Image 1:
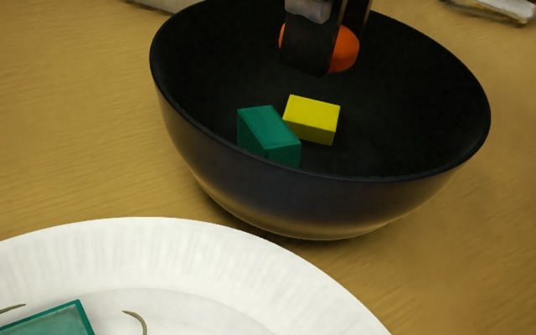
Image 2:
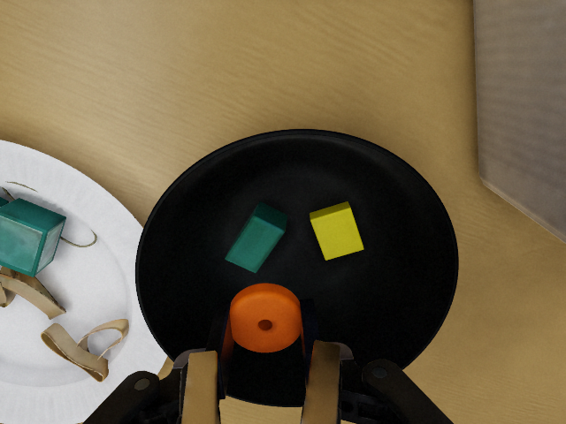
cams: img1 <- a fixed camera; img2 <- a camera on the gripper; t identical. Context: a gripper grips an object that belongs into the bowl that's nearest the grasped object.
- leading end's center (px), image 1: [316, 53]
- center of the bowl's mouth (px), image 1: [323, 65]
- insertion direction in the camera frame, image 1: [-0.16, 0.75, 0.64]
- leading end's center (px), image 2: [265, 311]
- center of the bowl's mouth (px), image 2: [298, 291]
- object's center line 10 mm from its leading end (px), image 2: [265, 325]
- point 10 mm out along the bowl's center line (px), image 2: [300, 302]
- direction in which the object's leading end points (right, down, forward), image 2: [-0.03, -0.40, 0.92]
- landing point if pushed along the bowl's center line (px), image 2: [265, 294]
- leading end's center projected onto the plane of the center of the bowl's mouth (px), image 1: [309, 80]
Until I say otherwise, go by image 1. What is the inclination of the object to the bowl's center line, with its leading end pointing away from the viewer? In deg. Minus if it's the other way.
1
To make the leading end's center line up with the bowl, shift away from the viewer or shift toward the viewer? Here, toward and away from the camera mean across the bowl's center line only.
away
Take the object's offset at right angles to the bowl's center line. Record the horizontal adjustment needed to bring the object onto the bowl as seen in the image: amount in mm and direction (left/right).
5 mm right
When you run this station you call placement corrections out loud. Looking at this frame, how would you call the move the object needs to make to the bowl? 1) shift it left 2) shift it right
2
